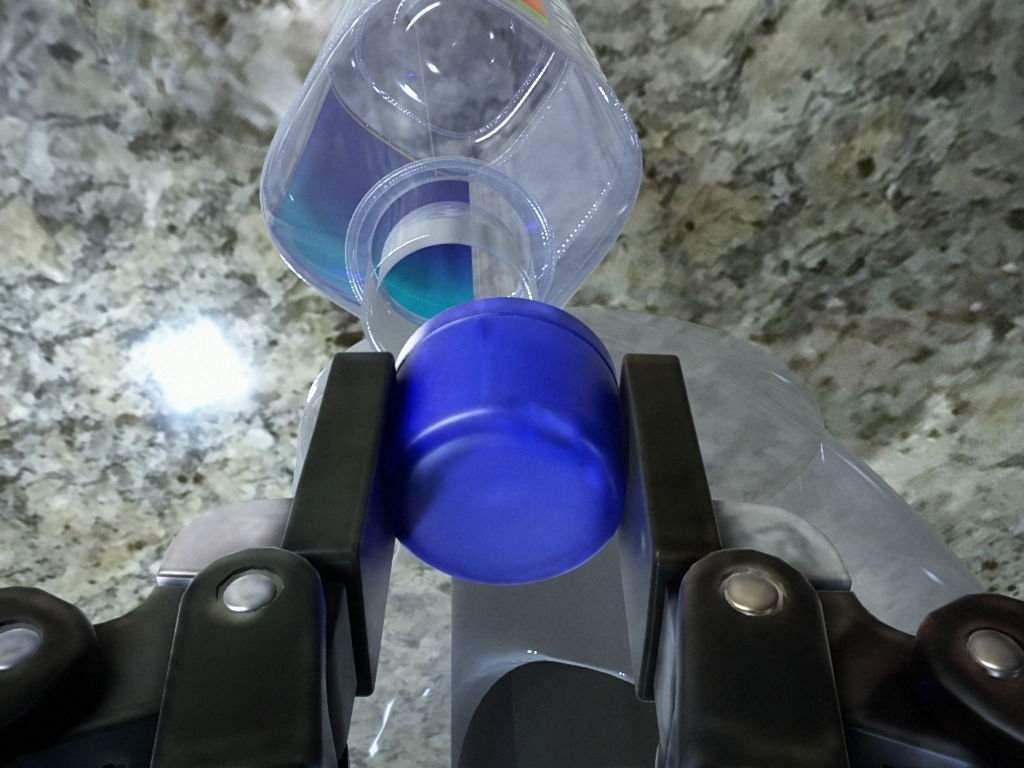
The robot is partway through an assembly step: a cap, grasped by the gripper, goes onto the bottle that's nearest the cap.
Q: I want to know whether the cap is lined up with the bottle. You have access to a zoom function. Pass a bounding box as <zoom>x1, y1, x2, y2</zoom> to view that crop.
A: <zoom>240, 130, 690, 580</zoom>
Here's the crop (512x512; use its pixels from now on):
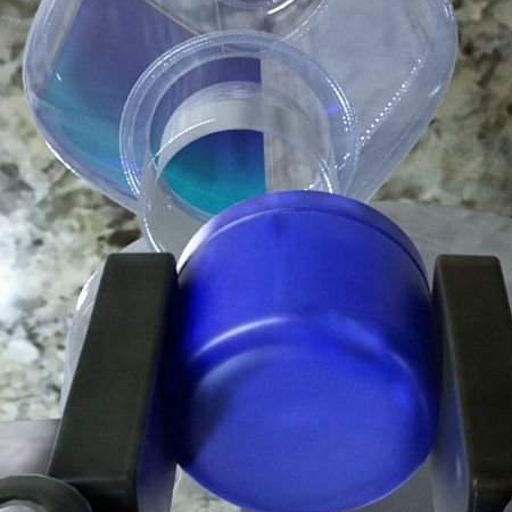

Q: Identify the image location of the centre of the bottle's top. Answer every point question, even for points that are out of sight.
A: (240, 210)

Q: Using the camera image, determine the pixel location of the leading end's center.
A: (301, 298)

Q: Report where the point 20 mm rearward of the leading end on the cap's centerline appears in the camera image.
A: (299, 411)

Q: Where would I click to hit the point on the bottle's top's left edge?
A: (136, 214)

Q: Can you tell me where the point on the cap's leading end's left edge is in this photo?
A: (173, 299)

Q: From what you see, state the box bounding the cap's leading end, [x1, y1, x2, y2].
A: [173, 188, 429, 394]

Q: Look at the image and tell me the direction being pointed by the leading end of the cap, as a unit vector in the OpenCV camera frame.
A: [0.00, -0.59, 0.81]

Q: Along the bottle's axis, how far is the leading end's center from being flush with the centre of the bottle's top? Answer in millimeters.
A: 9.5 mm

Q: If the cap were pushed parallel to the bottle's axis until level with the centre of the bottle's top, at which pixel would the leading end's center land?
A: (298, 259)

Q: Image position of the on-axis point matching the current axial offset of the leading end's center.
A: (239, 247)

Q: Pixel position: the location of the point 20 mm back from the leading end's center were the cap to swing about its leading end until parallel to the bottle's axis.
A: (310, 398)

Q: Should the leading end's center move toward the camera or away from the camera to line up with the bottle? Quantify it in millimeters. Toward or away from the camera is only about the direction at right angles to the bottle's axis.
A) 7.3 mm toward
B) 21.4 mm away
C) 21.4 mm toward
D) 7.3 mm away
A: A

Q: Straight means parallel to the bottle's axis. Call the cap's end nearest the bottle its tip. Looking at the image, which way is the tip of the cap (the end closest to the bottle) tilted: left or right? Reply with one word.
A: right

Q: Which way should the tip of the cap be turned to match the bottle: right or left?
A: Left

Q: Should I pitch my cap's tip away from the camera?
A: Yes.

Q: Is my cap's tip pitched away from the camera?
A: No.
